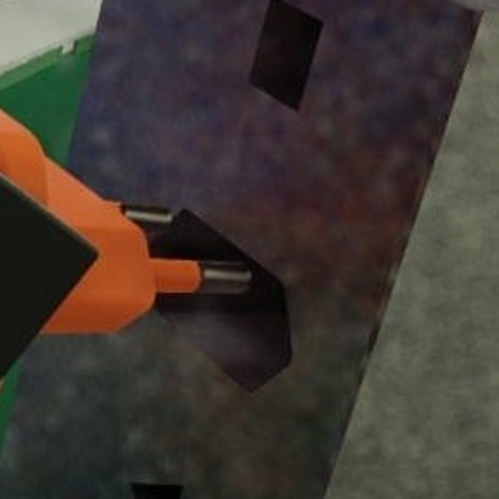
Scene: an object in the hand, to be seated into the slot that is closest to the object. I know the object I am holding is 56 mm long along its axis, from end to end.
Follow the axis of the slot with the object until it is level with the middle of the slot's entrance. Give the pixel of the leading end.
[213, 248]

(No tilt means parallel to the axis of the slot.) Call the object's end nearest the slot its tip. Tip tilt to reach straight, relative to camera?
5° toward the camera.

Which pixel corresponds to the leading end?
[204, 248]

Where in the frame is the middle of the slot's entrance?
[216, 298]

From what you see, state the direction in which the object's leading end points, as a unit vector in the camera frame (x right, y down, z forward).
[0.72, -0.03, 0.69]

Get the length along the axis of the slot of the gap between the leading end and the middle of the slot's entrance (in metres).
0.0013

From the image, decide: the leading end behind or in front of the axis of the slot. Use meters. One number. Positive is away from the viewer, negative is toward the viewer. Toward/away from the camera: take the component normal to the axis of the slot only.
0.0009

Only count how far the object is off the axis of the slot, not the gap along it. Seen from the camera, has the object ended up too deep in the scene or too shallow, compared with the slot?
Too deep

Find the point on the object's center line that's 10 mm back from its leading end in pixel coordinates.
[143, 245]
